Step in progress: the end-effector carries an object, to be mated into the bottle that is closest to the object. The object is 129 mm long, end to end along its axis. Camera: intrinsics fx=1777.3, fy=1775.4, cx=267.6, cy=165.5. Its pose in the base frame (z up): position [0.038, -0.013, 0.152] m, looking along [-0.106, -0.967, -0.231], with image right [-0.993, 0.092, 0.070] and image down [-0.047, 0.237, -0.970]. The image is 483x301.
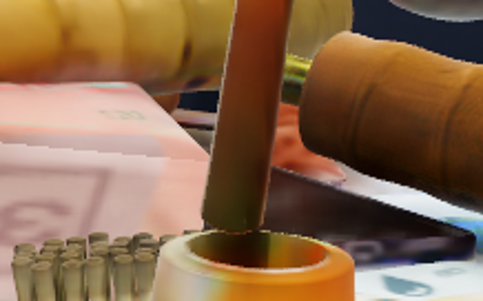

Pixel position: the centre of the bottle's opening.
(258, 249)

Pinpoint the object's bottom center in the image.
(229, 225)

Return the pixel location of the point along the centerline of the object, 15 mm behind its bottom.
(258, 95)

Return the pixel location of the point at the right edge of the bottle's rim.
(327, 254)

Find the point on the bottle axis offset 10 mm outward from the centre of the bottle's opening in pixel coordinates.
(264, 158)

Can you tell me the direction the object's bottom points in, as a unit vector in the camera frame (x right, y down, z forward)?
[-0.21, 0.93, 0.29]

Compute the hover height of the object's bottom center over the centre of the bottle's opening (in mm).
1.2

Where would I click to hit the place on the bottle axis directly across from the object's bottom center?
(258, 238)

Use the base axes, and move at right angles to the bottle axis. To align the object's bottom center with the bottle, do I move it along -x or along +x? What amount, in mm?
2.8 mm -x

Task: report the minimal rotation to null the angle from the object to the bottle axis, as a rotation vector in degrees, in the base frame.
[5, 8, 0]

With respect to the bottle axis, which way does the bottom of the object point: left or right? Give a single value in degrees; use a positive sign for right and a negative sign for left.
-8.3

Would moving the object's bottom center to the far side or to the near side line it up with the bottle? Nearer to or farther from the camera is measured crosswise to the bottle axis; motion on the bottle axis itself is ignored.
near side

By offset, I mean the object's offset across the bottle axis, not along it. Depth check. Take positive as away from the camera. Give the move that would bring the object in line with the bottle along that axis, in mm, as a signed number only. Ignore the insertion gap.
-4.2

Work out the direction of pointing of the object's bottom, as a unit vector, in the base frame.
[0.14, -0.08, -0.99]

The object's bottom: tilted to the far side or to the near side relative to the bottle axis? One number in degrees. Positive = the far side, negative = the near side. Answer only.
+3.8
